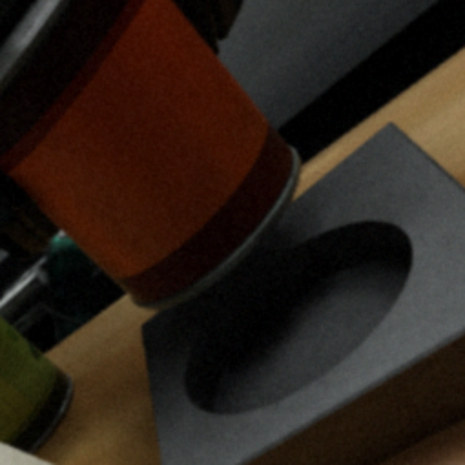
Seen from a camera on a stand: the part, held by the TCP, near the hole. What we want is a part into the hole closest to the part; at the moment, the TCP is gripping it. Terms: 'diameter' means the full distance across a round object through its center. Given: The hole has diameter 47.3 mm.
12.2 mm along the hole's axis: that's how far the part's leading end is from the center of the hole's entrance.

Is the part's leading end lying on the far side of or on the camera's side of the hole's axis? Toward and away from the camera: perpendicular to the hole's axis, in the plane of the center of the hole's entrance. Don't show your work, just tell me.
far side

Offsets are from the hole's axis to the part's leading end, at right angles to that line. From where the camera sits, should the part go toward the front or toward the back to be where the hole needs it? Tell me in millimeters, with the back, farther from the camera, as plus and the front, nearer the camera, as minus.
-30.5 mm

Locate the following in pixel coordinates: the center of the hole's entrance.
(283, 319)

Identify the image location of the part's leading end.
(210, 233)

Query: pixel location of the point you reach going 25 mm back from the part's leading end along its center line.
(140, 157)

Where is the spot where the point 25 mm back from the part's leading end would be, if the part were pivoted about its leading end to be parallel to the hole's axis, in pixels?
(140, 157)

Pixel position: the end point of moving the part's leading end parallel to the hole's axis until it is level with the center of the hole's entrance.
(241, 268)

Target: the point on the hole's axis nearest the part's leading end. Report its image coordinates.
(248, 281)
